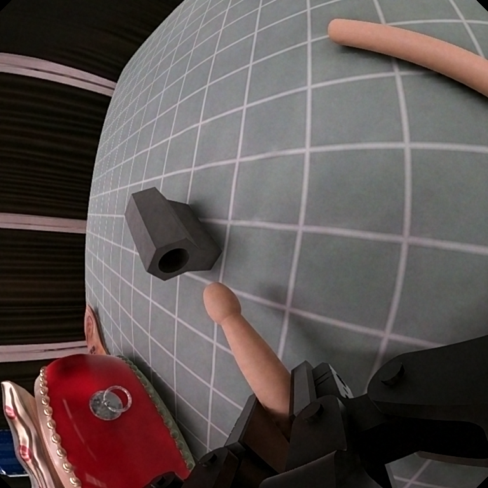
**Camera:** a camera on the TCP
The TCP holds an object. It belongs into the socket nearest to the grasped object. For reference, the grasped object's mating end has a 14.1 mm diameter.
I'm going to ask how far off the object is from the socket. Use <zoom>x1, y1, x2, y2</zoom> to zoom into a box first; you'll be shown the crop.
<zoom>20, 170, 270, 420</zoom>
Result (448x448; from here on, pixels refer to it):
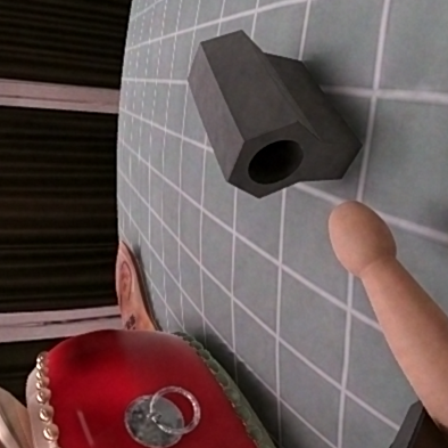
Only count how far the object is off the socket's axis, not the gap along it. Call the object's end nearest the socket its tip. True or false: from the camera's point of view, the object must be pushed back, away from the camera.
True
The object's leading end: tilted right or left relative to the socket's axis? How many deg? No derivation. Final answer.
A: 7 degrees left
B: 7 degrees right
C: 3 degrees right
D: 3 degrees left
C
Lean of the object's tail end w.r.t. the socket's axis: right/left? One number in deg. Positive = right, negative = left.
-3
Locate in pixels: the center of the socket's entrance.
[276, 163]
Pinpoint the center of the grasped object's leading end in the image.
[342, 207]
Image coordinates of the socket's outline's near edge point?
[265, 146]
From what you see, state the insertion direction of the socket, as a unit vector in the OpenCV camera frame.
[-0.55, -0.65, 0.52]
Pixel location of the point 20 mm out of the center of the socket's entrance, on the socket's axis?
[305, 213]
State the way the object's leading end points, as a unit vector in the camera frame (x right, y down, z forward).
[-0.51, -0.68, 0.53]
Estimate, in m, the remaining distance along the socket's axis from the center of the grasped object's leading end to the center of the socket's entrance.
0.029 m
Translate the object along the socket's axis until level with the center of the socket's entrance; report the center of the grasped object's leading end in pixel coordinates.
[294, 131]
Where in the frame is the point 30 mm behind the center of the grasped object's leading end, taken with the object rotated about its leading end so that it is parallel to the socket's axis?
[411, 307]
